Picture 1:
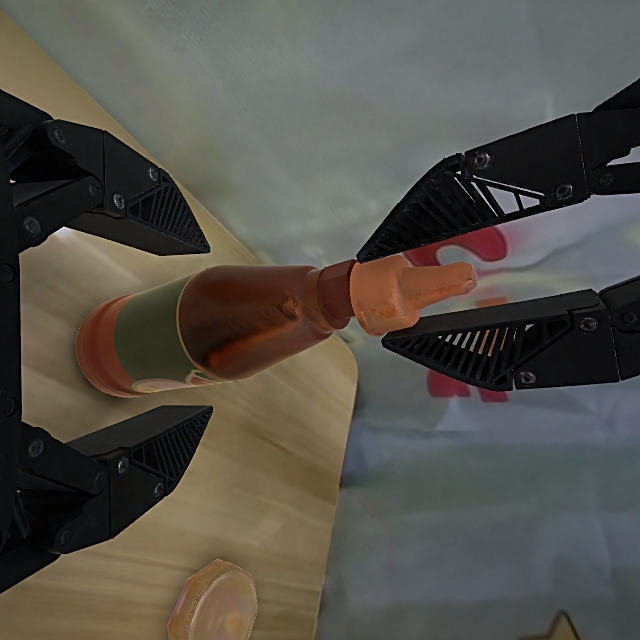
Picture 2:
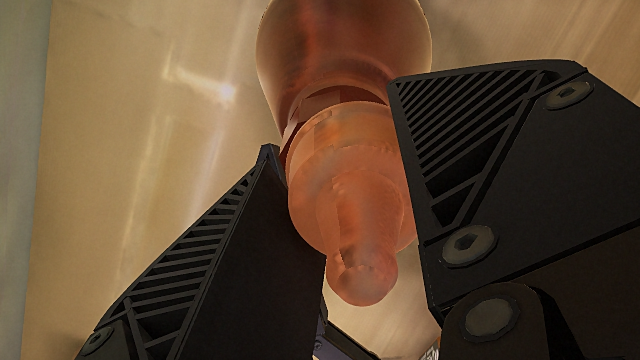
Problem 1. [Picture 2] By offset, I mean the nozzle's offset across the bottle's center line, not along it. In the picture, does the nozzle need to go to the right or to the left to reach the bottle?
It needs to go to the left.

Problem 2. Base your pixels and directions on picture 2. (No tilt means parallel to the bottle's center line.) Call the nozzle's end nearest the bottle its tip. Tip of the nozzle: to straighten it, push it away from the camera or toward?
Toward

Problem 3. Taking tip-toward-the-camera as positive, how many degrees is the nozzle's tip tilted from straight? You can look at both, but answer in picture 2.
-2 degrees

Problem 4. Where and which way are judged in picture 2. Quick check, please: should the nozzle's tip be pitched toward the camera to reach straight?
Yes
